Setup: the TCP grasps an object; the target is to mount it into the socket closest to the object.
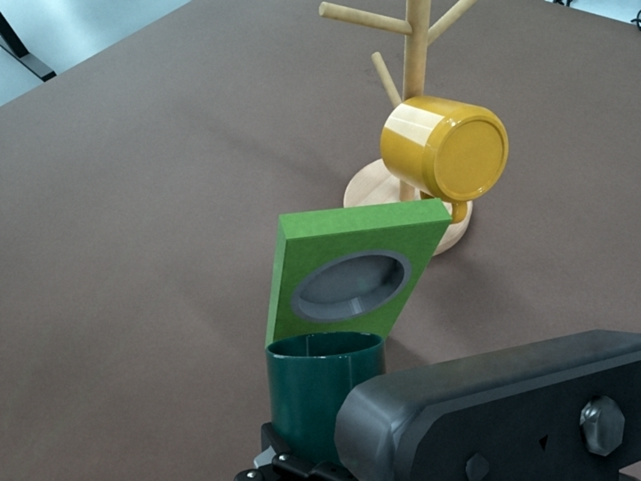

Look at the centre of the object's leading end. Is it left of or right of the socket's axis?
left
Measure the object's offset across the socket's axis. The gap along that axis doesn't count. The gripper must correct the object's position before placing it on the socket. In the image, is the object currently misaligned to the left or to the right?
To the left
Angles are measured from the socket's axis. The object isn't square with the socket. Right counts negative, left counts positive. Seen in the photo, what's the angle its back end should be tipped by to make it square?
-15°
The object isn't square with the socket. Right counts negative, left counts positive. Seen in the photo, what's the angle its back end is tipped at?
15°
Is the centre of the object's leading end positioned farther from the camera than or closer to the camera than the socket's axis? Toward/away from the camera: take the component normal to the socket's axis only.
closer
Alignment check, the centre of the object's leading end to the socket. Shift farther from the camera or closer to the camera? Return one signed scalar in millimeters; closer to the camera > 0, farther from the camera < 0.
-16.9
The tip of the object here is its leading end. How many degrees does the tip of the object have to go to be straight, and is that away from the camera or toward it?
35°, away from the camera
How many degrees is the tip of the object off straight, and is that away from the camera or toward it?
35°, toward the camera
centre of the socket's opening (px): (352, 289)
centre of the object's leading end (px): (324, 342)
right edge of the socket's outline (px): (404, 271)
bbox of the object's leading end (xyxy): [264, 331, 384, 357]
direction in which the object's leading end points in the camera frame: [-0.08, -1.00, 0.03]
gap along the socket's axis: 37.5 mm
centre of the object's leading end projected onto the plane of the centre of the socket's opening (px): (309, 291)
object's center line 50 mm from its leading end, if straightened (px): (350, 426)
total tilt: 37 degrees
